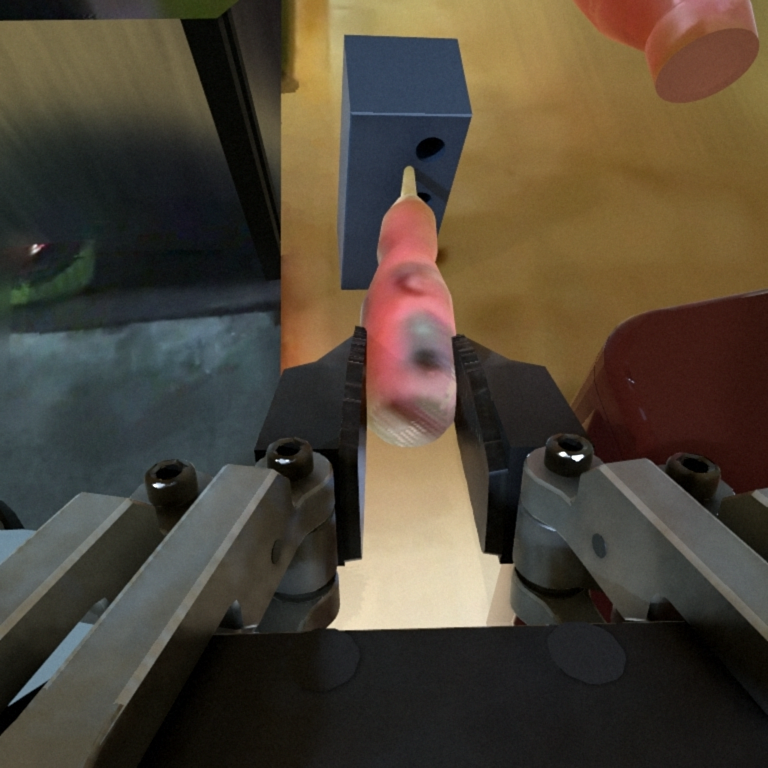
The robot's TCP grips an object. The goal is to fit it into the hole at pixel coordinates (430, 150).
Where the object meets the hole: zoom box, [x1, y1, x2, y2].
[340, 120, 490, 270]
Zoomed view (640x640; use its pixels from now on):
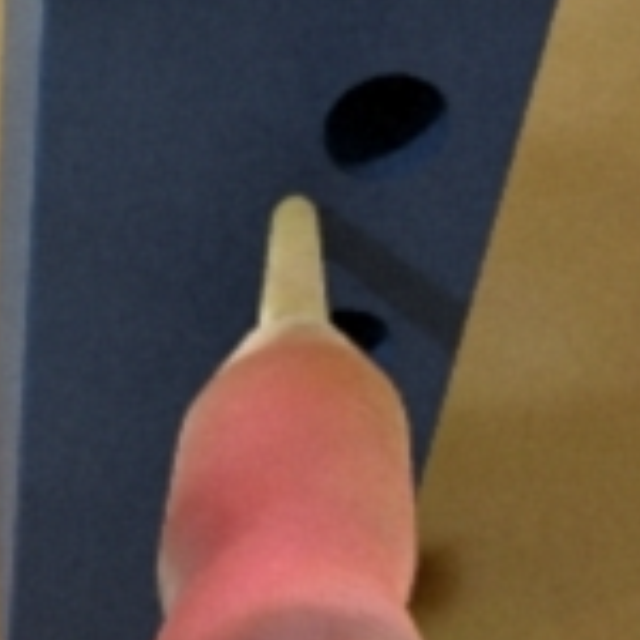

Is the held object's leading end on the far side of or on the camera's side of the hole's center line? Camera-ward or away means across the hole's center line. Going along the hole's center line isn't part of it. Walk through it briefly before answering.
Leading end at (294, 219), hole at (386, 128)
Gap along the axis ≈ 1.6 mm
Pushed straight in, it lands at (291, 202)
Its miss has a component of 54.7 px away from the camera
Scale that way ≈ 10.71 px/mm
Offset = 54.7 / 10.71 = 5.1 mm
Final answer: far side

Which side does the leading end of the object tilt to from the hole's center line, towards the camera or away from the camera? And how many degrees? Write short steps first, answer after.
Leading end at (294, 219)
30 mm back along its center line: (300, 490)
If it were straight, that would be at (340, 574)
The difference has a component of 74.9 px towards the camera
At about 9.53 px/mm, that's 74.9 / 9.53 = 7.9 mm
Its tail end leans asin(7.9 / 30) = 15° that way, so its leading end points away from the camera
Final answer: away, 15 deg

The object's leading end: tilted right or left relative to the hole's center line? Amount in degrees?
right, 3 deg

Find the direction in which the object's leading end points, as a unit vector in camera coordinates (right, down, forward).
[0.01, -0.79, 0.62]
